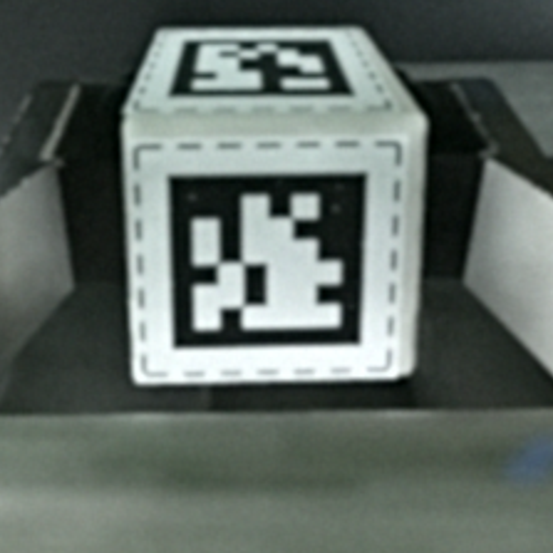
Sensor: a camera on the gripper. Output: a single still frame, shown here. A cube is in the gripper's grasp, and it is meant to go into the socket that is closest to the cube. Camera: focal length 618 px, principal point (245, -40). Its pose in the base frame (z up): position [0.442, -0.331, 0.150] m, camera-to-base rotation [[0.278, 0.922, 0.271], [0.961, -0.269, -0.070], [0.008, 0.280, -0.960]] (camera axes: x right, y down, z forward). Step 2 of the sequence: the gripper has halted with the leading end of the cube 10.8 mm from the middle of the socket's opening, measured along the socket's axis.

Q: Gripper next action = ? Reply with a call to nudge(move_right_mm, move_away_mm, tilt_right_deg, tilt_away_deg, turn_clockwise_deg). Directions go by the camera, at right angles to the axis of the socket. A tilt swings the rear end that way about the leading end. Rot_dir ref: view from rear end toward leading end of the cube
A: nudge(7.2, 0.4, 0, -6, 1)
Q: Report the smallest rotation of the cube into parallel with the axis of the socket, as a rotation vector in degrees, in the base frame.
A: [1, 5, 1]
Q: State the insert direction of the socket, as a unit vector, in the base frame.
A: [0.96, -0.26, 0.00]
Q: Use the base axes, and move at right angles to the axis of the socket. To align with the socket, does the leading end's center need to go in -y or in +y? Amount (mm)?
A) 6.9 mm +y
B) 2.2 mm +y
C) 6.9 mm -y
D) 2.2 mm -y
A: A
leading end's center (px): (265, 285)
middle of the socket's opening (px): (320, 352)
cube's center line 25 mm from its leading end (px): (266, 101)
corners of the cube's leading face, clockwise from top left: (161, 217), (357, 213), (416, 384), (129, 390)
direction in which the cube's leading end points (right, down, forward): [0.00, 0.98, 0.18]
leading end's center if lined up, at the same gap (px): (322, 286)
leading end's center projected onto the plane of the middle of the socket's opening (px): (266, 351)
